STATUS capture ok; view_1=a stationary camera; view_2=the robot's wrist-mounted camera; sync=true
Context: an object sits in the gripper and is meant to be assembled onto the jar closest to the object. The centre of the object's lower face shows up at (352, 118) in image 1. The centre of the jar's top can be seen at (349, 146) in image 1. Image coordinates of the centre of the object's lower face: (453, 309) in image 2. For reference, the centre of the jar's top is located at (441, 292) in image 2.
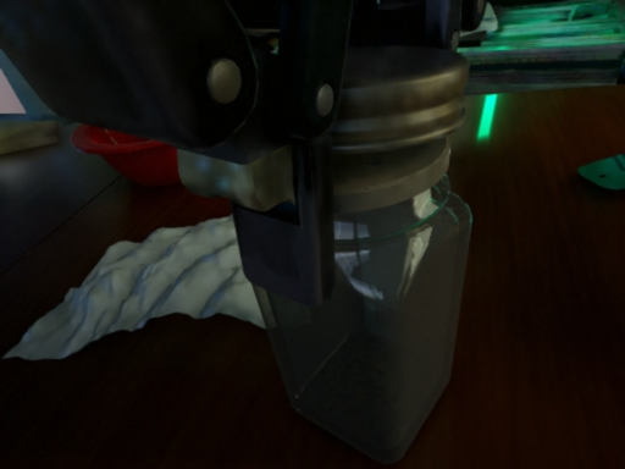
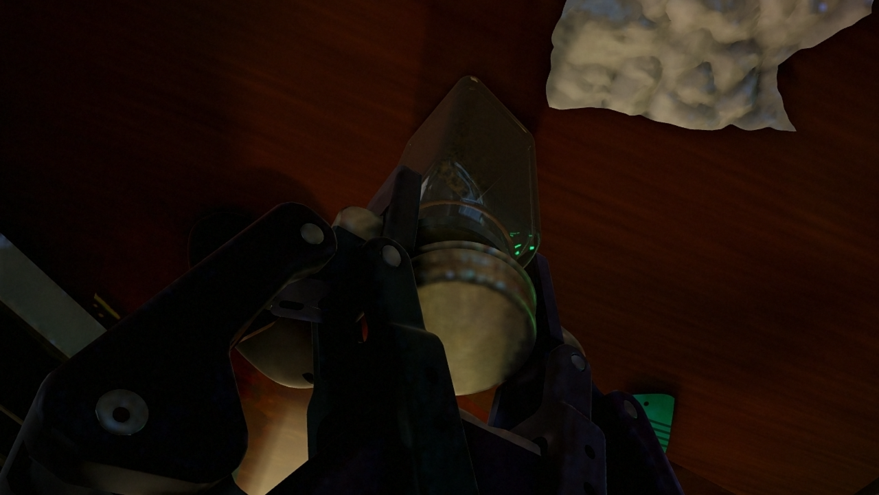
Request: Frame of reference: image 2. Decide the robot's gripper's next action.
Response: Swing the object's rear end 4° to the left and 5° toward the viewer, pivoting on its leading end. Move the object 4 mm to the left and 1 mm toward the viewer. Then guide it straight on.
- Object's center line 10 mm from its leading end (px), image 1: (351, 71)
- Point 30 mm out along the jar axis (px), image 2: (431, 374)
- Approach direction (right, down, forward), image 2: [0.08, -0.56, 0.83]
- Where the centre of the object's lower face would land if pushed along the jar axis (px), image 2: (454, 297)
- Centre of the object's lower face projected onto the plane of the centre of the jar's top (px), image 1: (354, 139)
